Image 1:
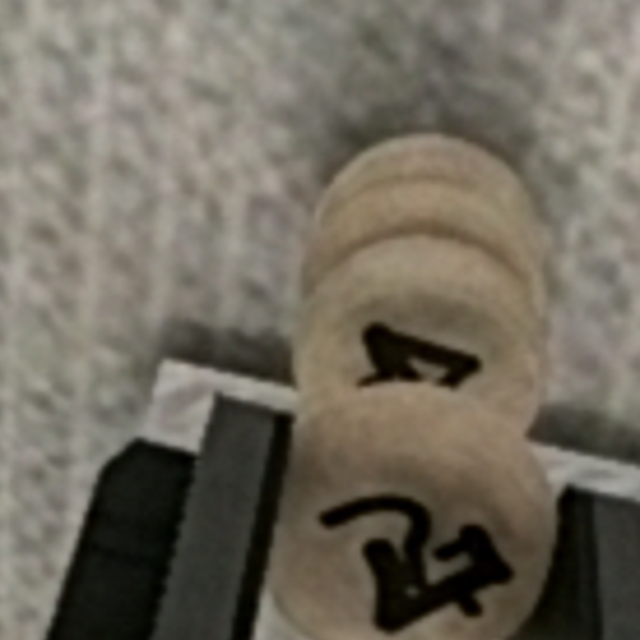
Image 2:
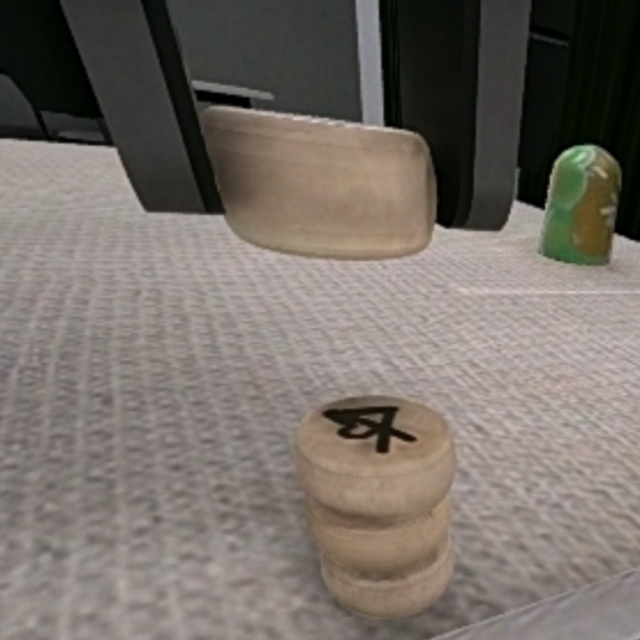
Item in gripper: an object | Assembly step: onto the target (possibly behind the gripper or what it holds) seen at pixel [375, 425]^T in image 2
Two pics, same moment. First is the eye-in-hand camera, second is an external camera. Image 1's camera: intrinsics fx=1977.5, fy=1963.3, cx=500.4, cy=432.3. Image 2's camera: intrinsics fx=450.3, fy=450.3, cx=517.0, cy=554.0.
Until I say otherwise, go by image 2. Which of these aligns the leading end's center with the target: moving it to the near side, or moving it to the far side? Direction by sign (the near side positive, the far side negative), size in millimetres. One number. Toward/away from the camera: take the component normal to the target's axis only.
5
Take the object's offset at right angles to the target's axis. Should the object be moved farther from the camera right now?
No
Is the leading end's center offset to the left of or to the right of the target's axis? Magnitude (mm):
left, 2 mm
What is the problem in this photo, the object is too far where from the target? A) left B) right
A
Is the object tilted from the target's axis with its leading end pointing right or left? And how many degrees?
right, 1°
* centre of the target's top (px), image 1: x=418, y=393
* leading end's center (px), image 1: x=409, y=489
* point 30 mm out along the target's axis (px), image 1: x=402, y=592
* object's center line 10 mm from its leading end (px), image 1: x=402, y=561
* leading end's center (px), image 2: x=337, y=241
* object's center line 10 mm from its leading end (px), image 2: x=321, y=135
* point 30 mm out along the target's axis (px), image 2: x=348, y=177
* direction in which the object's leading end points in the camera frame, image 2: [-0.10, 0.72, 0.68]
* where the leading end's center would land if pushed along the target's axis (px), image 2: x=359, y=410
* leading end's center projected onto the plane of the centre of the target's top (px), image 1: x=421, y=344
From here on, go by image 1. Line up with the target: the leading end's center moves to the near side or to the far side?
far side
